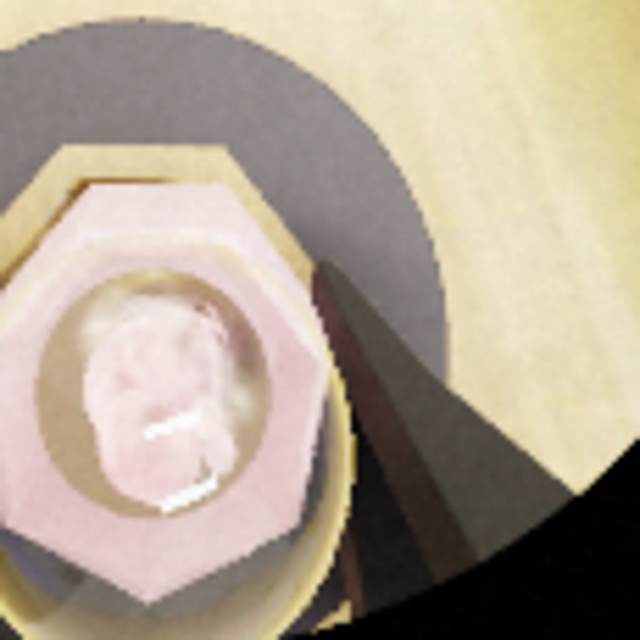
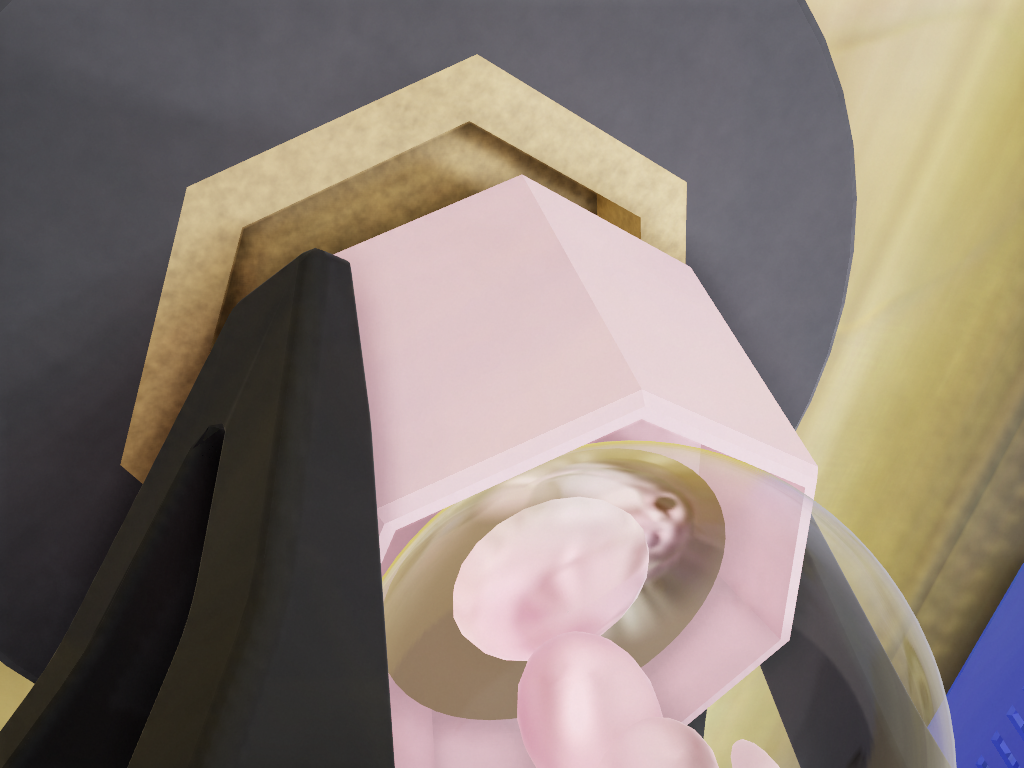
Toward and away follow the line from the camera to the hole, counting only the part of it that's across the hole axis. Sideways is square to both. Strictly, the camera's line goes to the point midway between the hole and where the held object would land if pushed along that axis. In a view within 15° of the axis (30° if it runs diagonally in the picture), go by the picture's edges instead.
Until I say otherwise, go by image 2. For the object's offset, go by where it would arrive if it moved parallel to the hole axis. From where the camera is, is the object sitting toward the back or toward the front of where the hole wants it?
back

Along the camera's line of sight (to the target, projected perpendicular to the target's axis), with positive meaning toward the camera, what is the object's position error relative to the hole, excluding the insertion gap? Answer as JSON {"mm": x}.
{"mm": -2.5}

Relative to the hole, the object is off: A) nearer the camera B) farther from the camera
B

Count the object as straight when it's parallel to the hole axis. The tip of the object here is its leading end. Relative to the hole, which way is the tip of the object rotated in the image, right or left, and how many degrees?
Right, 6.0 degrees

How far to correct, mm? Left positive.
1.0 mm

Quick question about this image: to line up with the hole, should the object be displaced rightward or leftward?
It should be displaced leftward.

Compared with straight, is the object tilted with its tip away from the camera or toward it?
It's tilted with its tip toward the camera.
